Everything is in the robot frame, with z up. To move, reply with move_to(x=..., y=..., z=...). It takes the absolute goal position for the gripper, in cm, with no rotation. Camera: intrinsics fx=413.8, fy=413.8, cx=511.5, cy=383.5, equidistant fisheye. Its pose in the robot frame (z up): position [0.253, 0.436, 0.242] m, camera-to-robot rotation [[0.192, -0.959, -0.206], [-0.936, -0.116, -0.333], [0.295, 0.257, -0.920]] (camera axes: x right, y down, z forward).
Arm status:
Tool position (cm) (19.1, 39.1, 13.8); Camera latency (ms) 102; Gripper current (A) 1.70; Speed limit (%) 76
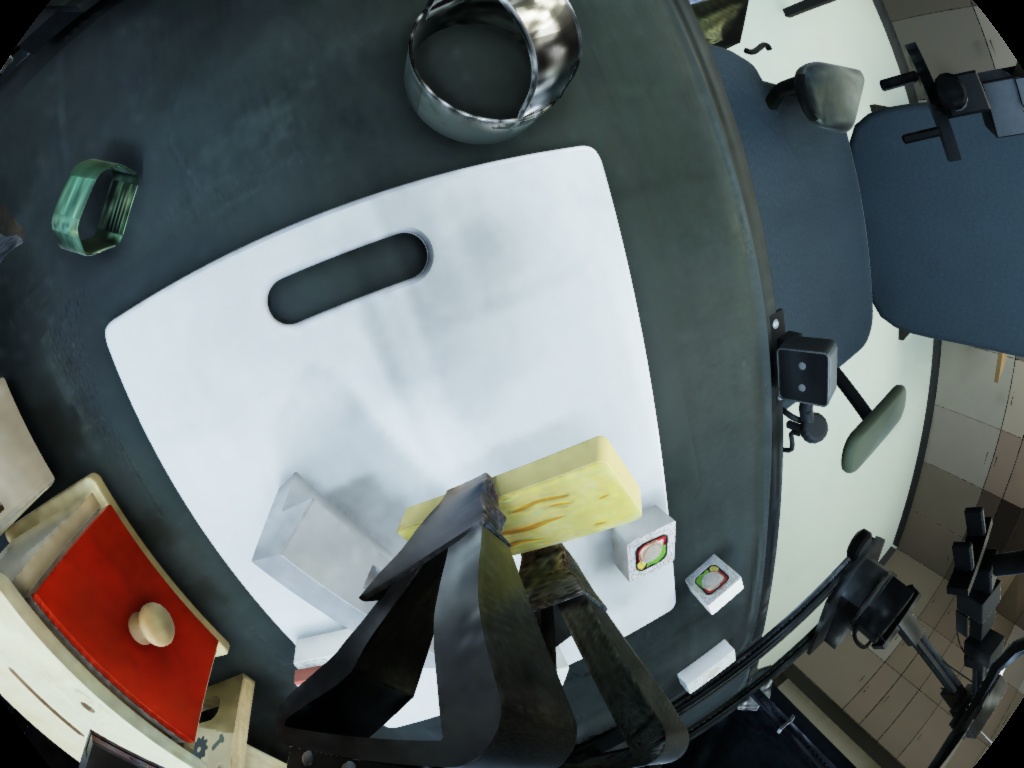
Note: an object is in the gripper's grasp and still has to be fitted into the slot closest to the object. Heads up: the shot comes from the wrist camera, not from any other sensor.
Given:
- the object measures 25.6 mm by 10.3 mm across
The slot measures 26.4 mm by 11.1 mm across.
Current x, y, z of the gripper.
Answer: (19.1, 39.1, 13.8)
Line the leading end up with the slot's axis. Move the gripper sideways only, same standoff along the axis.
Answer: move_to(x=17.7, y=38.5, z=14.8)
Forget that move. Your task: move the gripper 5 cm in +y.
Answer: move_to(x=19.1, y=44.1, z=13.8)
